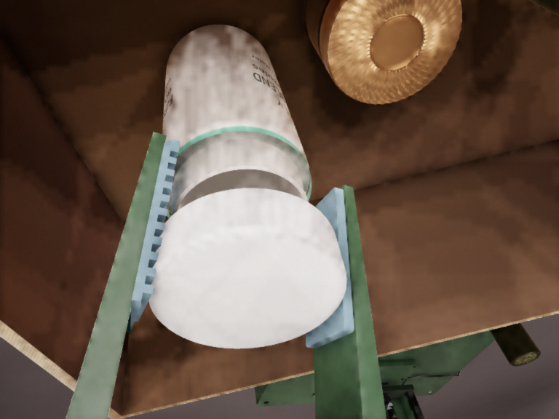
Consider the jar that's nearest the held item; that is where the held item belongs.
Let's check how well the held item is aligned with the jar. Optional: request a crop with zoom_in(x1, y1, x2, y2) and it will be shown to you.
zoom_in(110, 90, 370, 350)
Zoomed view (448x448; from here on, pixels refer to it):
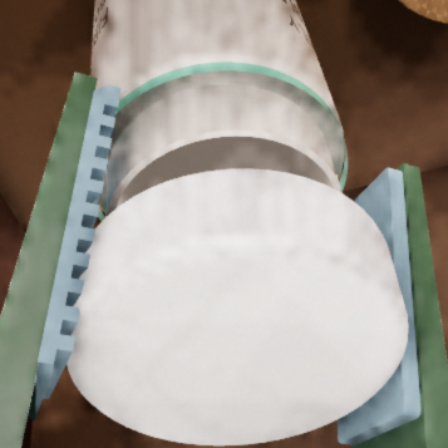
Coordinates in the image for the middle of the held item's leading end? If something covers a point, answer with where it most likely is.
[236, 282]
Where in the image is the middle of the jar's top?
[228, 225]
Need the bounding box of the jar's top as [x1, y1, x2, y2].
[106, 130, 344, 302]
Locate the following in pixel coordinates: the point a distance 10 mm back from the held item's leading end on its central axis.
[239, 332]
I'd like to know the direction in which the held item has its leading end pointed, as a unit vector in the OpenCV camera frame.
[-0.11, -0.68, 0.73]
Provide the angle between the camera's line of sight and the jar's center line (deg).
45
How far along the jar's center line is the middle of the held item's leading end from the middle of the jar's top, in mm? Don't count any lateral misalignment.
15 mm
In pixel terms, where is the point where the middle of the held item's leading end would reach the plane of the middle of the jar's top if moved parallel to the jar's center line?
[226, 218]
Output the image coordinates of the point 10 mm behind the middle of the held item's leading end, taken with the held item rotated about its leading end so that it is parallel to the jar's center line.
[244, 331]
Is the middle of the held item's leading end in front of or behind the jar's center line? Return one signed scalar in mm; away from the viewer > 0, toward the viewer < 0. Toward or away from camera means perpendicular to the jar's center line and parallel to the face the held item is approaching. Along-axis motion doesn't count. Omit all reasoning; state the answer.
-2
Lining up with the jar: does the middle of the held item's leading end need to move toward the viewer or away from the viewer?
Away
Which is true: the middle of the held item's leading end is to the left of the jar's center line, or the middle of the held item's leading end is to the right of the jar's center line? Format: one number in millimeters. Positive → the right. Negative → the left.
0
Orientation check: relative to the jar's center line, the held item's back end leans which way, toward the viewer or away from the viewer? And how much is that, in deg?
1 degree toward
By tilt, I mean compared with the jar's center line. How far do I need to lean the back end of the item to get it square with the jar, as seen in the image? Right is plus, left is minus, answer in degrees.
4°
